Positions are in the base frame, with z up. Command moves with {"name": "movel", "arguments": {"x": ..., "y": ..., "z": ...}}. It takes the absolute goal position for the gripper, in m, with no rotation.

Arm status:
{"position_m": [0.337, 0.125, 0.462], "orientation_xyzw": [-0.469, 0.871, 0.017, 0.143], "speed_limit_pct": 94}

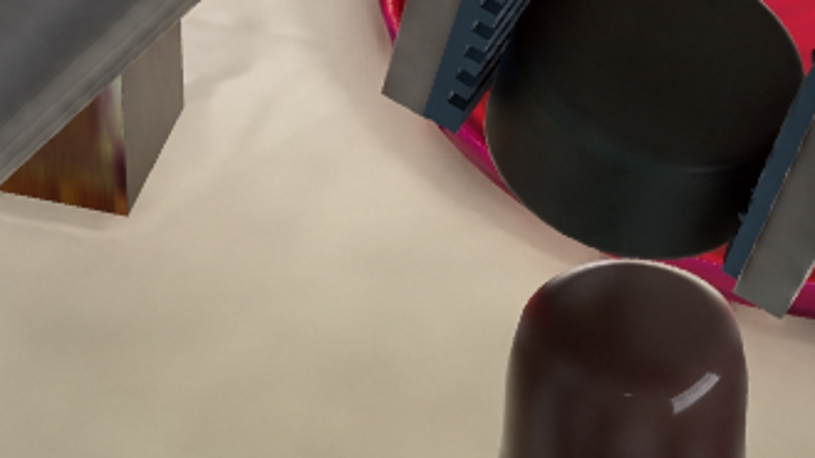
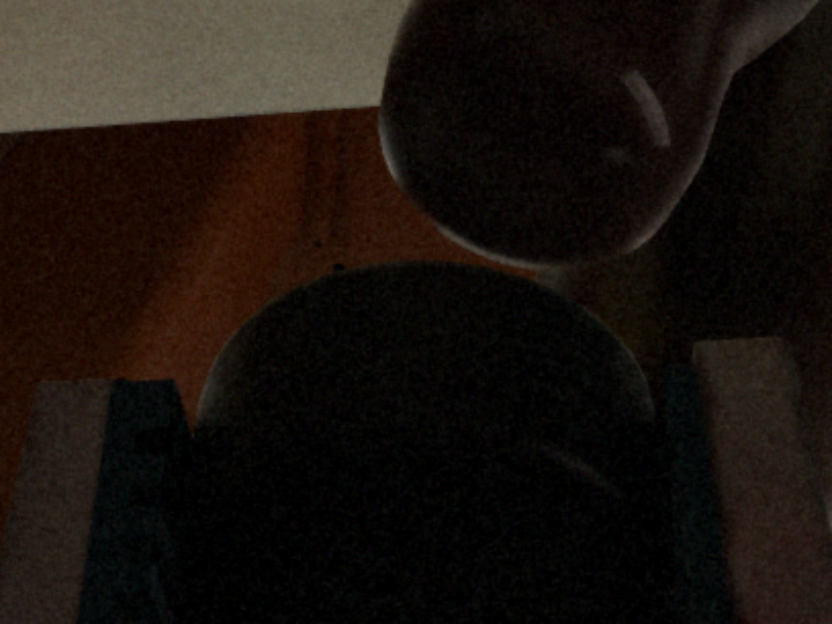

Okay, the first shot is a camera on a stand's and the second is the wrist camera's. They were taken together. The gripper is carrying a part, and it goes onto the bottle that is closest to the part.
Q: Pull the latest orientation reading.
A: [-0.469, 0.871, 0.017, 0.143]

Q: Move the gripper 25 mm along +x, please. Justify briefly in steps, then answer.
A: Now at [0.337, 0.125, 0.462]
Move by [0.025, 0.000, 0.000]
x: 0.337 + 0.025 = 0.362
y: 0.125 + 0.000 = 0.125
z: 0.462 + 0.000 = 0.462
So: {"name": "movel", "arguments": {"x": 0.362, "y": 0.125, "z": 0.462}}

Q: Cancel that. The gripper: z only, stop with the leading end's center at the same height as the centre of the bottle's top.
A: {"name": "movel", "arguments": {"x": 0.337, "y": 0.125, "z": 0.435}}
